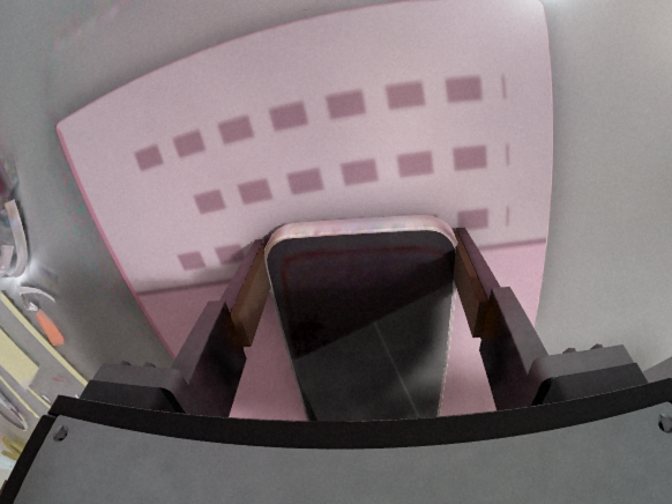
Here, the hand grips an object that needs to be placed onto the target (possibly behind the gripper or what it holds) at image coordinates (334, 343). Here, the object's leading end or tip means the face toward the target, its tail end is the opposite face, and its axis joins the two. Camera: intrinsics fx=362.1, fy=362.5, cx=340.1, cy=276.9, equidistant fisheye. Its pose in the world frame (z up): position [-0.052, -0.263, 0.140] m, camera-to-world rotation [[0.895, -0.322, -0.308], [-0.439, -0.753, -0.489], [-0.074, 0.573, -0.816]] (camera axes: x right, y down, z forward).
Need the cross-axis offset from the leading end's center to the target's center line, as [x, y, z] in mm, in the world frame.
[-12.8, 15.9, 0.0]
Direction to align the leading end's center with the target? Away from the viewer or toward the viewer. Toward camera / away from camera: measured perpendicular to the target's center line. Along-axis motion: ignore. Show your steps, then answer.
Leading end at (369, 362), target at (334, 343)
Gap along the axis ≈ 4.3 mm
Pushed straight on, it lands at (370, 356)
Its miss has a component of 10.9 px away from the viewer
Scale that way ≈ 1.32 px/mm
Offset = 10.9 / 1.32 = 8.3 mm
So: toward
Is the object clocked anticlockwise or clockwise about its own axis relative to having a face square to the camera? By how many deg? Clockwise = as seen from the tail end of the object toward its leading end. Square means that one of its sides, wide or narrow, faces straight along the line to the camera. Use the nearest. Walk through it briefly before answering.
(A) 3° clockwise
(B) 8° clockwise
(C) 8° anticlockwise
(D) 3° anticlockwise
Across its leading end, its midline runs from (298, 363) to (441, 358)
Square to the camera, that would run from (298, 361) to (441, 361)
So it's rolled about 3° anticlockwise
So: D
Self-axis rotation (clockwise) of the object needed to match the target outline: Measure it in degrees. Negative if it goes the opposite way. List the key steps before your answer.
Across its leading end, its midline runs from (298, 363) to (441, 358)
Matched to the target, that would run from (300, 368) to (442, 353)
So it's rolled about 5° clockwise
So: -5
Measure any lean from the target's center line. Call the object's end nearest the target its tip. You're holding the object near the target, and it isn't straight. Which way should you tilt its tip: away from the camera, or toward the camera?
toward
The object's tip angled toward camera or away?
away
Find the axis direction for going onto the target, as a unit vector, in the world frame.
[0.00, 0.00, -1.00]
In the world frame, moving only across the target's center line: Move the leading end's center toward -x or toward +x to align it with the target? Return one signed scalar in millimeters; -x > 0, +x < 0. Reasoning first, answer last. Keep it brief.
Move to the right ≈ -18.7 mm, along [0.89, -0.46, 0.00]
Move away from the viewer ≈ -8.2 mm, along [-0.46, -0.89, 0.00]
x: -18.7 × 0.89 + -8.2 × -0.46 = -12.9 mm
So: 12.9
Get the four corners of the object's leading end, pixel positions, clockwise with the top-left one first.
(265, 224), (453, 212), (430, 439), (320, 442)
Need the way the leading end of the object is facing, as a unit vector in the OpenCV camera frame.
[0.06, -0.55, 0.83]
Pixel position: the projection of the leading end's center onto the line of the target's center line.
(333, 349)
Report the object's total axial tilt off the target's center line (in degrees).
2°
